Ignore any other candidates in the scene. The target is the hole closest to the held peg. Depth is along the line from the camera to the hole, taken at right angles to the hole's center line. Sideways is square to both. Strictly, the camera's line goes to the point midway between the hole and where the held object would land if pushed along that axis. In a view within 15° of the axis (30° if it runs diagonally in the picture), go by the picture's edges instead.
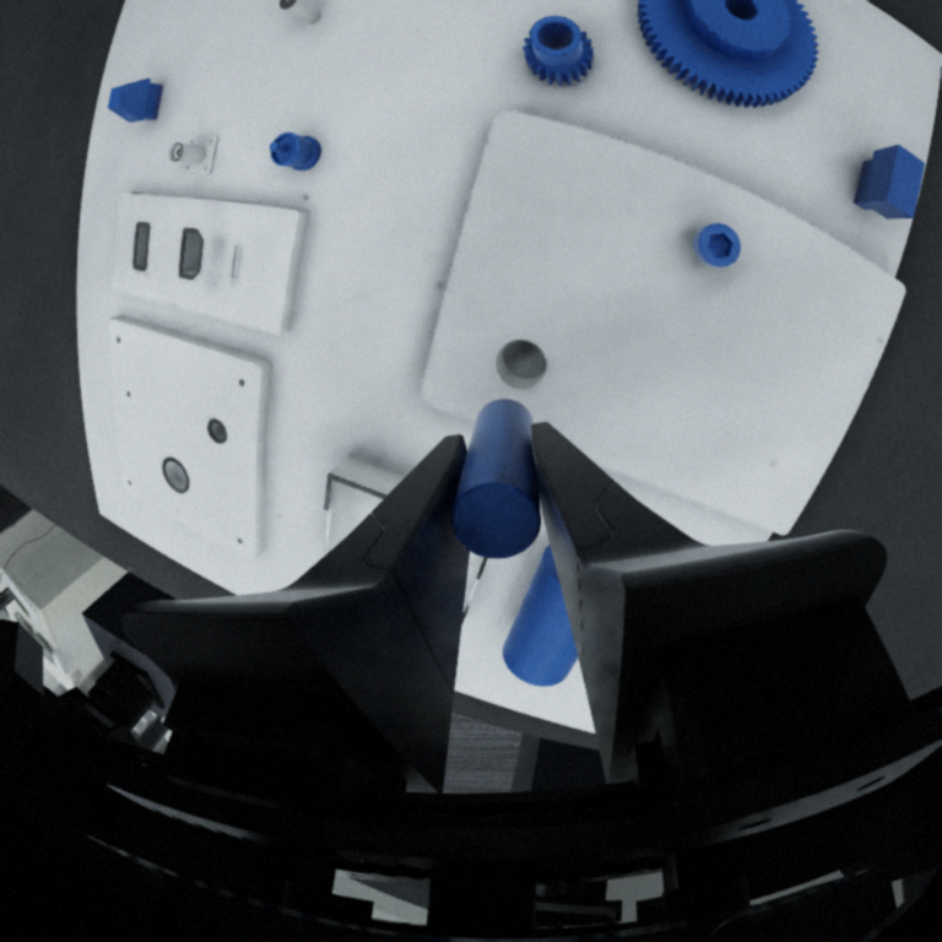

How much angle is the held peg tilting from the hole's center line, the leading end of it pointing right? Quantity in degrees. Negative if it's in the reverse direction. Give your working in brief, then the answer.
Leading end at [504, 426]
50 mm back along its center line: [499, 522]
If it were straight, that would be at [457, 522]
The difference has a component of 36.5 px right
At about 5.56 px/mm, that's 36.5 / 5.56 = 6.6 mm
Its back end leans asin(6.6 / 50) = 8° that way, so its leading end points left
Answer: -8
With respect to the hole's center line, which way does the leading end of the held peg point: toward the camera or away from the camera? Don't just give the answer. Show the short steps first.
Leading end at [504, 426]
50 mm back along its center line: [499, 522]
If it were straight, that would be at [457, 522]
The difference has a component of 17.4 px toward the camera
At about 4.61 px/mm, that's 17.4 / 4.61 = 3.8 mm
Its back end leans asin(3.8 / 50) = 4° that way, so its leading end points away from the camera
Answer: away
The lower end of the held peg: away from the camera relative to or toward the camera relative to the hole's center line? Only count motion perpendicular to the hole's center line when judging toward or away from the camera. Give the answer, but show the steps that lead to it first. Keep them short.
Leading end at [504, 426], hole at [521, 364]
Gap along the axis ≈ 33.2 mm
Pushed straight in, it lands at [520, 392]
Its miss has a component of 24.4 px away from the camera
Scale that way ≈ 2.86 px/mm
Offset = 24.4 / 2.86 = 8.5 mm
Answer: away
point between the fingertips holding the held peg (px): [495, 449]
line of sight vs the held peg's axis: 20°
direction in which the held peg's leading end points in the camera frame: [0.08, -0.43, 0.90]
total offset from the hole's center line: 9.6 mm
